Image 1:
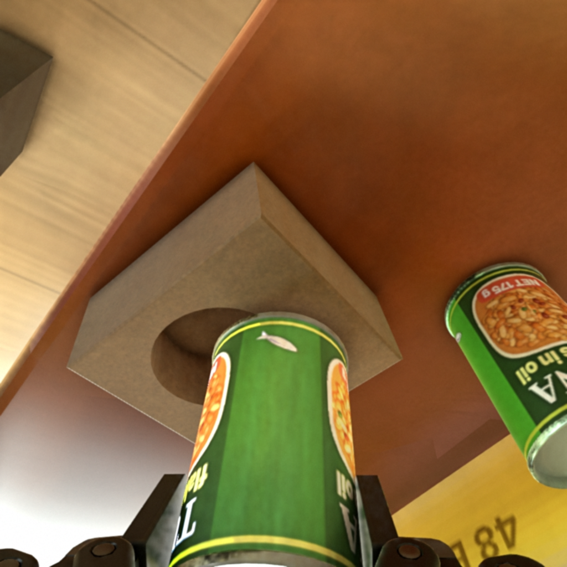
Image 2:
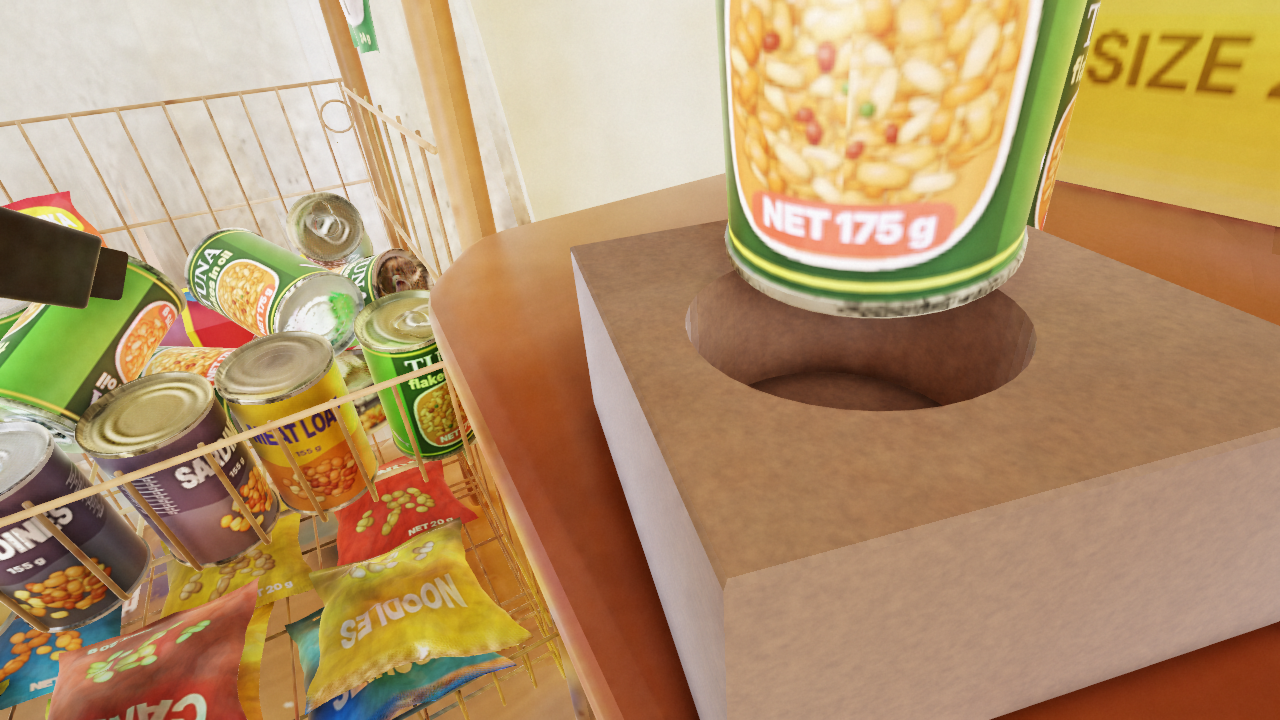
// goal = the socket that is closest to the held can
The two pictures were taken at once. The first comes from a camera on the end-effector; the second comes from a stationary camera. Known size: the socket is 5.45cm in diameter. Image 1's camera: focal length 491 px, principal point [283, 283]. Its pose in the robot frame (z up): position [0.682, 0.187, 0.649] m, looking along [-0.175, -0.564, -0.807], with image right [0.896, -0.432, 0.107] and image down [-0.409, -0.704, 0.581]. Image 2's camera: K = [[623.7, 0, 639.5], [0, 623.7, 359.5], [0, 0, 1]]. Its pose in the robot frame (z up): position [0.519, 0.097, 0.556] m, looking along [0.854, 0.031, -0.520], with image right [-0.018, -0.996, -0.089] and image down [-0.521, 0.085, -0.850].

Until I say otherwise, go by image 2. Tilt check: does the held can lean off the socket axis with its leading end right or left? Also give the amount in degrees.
Right, 1°

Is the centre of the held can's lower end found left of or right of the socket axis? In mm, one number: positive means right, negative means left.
2

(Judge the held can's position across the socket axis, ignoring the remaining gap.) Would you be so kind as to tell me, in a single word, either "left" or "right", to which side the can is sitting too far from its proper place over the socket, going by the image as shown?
right

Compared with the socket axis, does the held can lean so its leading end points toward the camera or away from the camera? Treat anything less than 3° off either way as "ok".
Away

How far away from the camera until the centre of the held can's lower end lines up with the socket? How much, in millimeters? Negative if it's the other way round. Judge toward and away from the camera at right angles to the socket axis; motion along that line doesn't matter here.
-24

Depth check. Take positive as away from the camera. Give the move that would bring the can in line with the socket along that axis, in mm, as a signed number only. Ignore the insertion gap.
-24
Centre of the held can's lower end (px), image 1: [280, 362]
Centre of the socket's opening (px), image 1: [220, 360]
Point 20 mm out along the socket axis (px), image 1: [220, 399]
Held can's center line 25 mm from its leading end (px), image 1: [276, 413]
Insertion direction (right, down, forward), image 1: [-0.11, -0.58, 0.81]
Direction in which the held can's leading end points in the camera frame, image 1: [0.04, -0.59, 0.81]
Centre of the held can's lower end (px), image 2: [865, 237]
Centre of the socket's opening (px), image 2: [848, 314]
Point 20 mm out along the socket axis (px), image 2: [859, 196]
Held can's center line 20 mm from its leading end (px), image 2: [874, 134]
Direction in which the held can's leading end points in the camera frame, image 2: [0.15, 0.76, 0.63]
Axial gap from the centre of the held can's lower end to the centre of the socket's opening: 5 mm
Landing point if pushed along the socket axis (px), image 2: [862, 259]
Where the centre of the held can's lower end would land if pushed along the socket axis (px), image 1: [279, 354]
